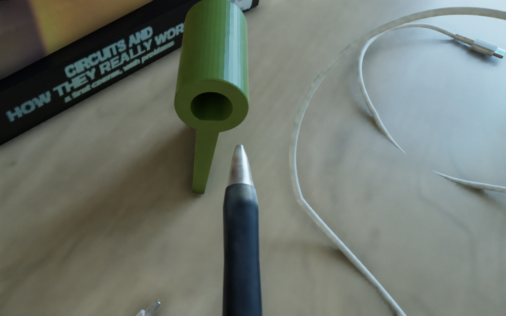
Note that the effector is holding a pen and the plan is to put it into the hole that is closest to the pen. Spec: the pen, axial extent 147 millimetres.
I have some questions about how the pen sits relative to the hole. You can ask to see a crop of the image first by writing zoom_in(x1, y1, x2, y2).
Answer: zoom_in(120, 30, 350, 260)
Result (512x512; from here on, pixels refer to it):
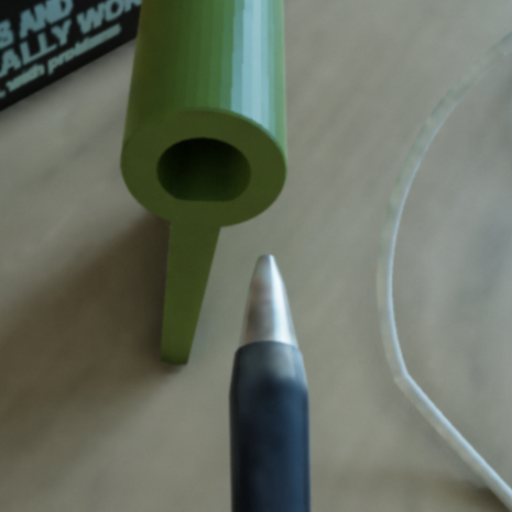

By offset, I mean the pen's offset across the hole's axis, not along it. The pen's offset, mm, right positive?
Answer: 10 mm

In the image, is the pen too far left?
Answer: No

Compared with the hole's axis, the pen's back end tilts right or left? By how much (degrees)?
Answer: 0 degrees

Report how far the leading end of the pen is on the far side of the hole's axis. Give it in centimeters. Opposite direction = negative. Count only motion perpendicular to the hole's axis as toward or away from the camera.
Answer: -0.6

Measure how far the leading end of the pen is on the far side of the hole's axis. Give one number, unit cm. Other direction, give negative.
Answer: -0.6

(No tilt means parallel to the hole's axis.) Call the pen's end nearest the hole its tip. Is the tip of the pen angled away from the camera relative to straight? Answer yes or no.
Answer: no

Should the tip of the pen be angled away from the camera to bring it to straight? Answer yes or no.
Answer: yes

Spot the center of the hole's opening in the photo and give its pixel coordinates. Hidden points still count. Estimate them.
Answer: [204, 173]

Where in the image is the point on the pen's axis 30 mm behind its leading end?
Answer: [266, 452]

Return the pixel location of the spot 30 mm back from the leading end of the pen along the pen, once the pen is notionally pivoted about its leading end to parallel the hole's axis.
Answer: [267, 440]

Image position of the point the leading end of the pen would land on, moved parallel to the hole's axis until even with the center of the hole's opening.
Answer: [266, 148]
